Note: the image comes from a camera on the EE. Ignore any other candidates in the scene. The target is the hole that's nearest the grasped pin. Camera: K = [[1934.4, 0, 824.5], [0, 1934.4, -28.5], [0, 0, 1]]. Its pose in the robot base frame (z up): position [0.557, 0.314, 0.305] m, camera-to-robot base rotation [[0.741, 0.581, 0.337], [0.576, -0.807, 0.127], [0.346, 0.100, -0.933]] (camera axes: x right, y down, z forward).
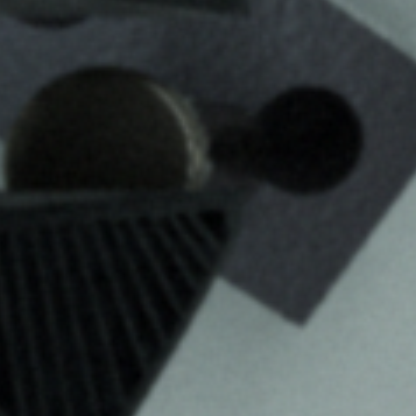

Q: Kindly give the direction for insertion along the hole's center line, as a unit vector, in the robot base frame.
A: [0.00, 0.00, -1.00]

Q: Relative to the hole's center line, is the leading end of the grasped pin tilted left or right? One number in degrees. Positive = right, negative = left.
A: 12

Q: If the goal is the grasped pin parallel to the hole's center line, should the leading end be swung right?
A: no

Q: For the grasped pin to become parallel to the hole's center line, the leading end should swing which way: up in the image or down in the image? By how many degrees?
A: up, 11 deg

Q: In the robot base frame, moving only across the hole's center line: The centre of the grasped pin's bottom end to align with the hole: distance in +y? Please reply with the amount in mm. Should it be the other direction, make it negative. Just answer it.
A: 7.4

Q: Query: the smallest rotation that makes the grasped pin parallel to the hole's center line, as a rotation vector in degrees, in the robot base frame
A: [1, 16, 0]
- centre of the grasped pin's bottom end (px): (216, 156)
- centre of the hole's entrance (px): (306, 140)
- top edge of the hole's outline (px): (305, 85)
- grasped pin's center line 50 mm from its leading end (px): (132, 160)
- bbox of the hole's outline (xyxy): [249, 85, 362, 194]
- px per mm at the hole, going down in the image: 7.5
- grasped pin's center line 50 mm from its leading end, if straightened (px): (241, 248)
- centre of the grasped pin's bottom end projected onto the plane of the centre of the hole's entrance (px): (214, 149)
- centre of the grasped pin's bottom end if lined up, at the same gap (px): (310, 147)
